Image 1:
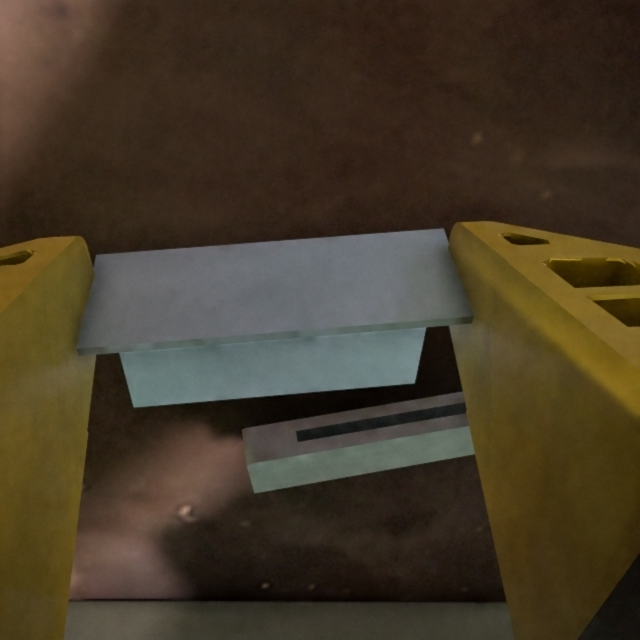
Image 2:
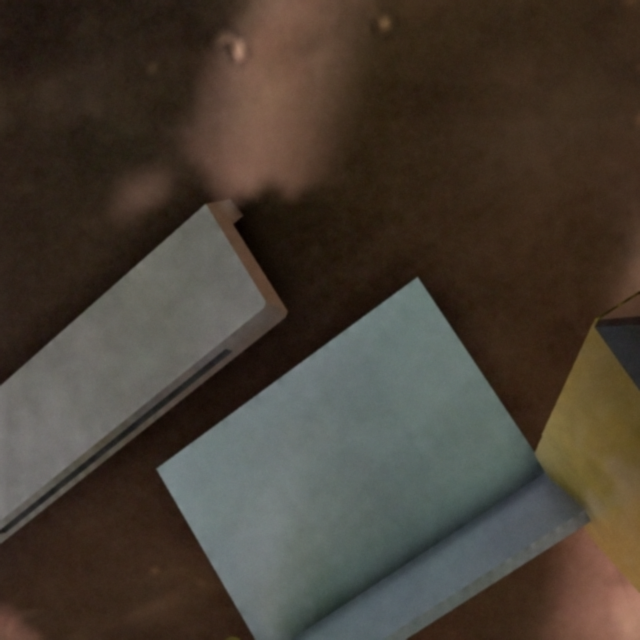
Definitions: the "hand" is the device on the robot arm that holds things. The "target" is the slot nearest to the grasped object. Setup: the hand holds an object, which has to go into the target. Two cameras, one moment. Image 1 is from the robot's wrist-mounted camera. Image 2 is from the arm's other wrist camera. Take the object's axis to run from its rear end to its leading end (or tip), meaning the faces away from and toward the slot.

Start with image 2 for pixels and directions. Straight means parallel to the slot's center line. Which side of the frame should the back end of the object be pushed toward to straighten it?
Left
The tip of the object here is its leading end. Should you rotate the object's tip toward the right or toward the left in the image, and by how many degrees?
Toward the right, 7.0°
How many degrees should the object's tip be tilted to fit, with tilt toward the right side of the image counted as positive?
7.0°
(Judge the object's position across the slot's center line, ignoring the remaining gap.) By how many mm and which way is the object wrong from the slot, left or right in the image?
31.1 mm right
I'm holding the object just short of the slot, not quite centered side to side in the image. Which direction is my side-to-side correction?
Leftward.
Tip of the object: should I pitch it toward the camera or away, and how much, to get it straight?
Away, 14.0°
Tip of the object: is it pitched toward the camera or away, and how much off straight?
Toward, 14.0°
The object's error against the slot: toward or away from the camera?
Toward
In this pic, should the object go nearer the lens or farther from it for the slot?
Farther
